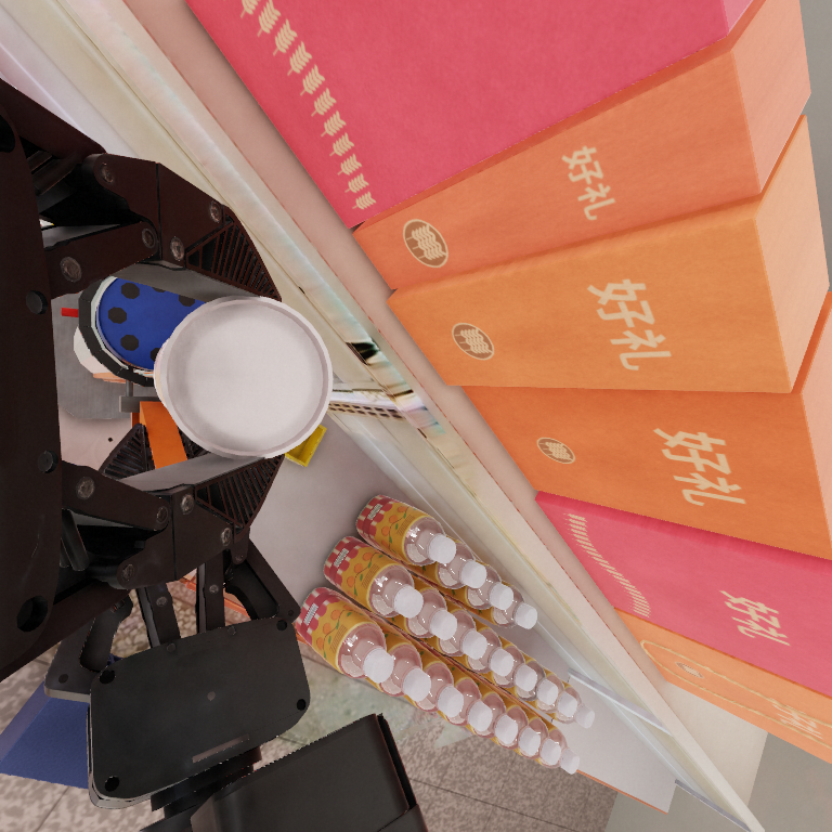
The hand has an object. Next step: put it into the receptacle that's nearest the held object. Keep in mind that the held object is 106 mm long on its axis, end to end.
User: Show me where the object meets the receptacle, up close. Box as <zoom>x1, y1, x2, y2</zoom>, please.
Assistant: <zoom>30, 230, 430, 630</zoom>
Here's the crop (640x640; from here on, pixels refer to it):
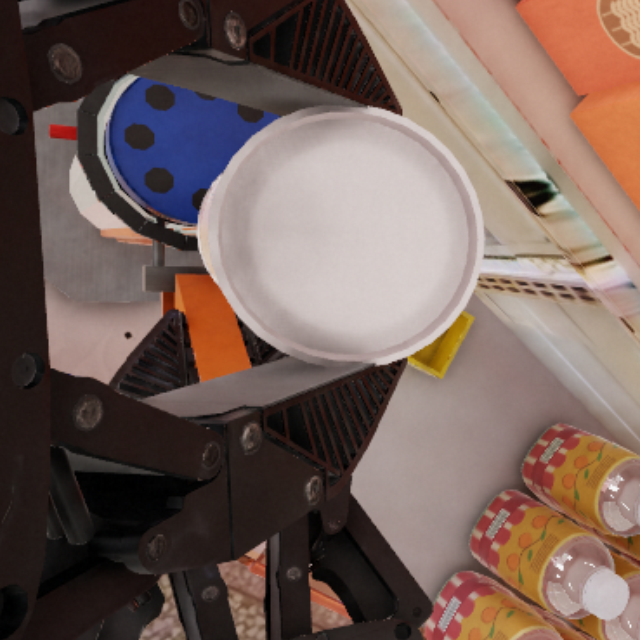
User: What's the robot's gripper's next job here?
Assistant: Tilt the object's back end 7 degrees to the right, pivoting on its leading end. Move the object 21.7 mm to the left and 32.3 mm toward the top of the picture. Then slide it straight in.
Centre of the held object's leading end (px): (295, 234)
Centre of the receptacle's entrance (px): (207, 146)
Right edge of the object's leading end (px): (383, 234)
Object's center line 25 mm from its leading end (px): (306, 235)
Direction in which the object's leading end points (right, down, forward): [-0.51, -0.08, 0.85]
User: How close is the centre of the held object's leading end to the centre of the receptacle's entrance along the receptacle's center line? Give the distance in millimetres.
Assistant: Unclear when looking along the axis: probably 13 to 45 mm. A look from the side would settle it.
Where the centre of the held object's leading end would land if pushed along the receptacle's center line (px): (274, 234)
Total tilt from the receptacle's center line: 7 degrees
